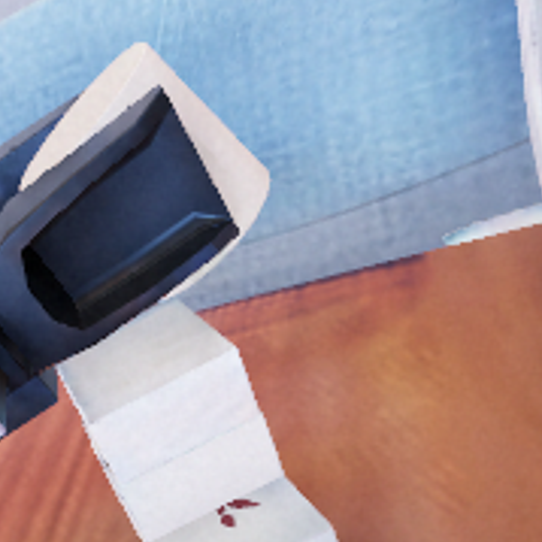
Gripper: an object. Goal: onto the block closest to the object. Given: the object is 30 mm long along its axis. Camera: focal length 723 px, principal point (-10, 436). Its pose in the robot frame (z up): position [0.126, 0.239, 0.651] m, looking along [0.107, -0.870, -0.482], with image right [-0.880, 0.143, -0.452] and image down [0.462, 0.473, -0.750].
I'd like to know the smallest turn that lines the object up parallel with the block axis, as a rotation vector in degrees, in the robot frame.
[-5, -23, 0]

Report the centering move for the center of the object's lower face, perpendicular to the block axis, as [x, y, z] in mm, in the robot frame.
[18.2, -4.1, 0.0]

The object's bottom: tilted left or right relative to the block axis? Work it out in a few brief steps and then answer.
Bottom at (199, 235)
20 mm back along its center line: (120, 159)
If it were straight, that would be at (161, 128)
The difference has a component of 50.0 px left
At about 6.35 px/mm, that's 50.0 / 6.35 = 7.9 mm
Its upper end leans asin(7.9 / 20) = 23° that way, so its bottom points right
Final answer: Right

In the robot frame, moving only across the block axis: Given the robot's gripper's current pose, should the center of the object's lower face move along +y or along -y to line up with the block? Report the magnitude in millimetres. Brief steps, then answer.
Move right ≈ -18.6 mm, along [-0.98, 0.21, 0.00]
Move farther from the camera ≈ 0.3 mm, along [-0.21, -0.98, 0.00]
y: -18.6 × 0.21 + 0.3 × -0.98 = -4.2 mm
Final answer: 4.2 mm -y

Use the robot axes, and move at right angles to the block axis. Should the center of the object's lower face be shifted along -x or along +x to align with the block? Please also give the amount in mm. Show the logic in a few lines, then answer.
Move right ≈ -18.6 mm, along [-0.98, 0.21, 0.00]
Move farther from the camera ≈ 0.3 mm, along [-0.21, -0.98, 0.00]
x: -18.6 × -0.98 + 0.3 × -0.21 = 18.2 mm
Final answer: 18.2 mm +x

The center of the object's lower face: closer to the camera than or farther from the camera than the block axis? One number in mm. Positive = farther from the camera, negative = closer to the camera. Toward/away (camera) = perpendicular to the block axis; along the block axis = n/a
-0.3

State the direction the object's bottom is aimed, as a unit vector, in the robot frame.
[-0.38, 0.09, -0.92]
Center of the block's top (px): (135, 354)
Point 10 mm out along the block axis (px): (116, 312)
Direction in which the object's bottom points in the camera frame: [0.77, 0.56, 0.32]
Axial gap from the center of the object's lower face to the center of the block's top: 17.6 mm
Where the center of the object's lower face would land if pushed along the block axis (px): (228, 317)
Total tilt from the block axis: 23°
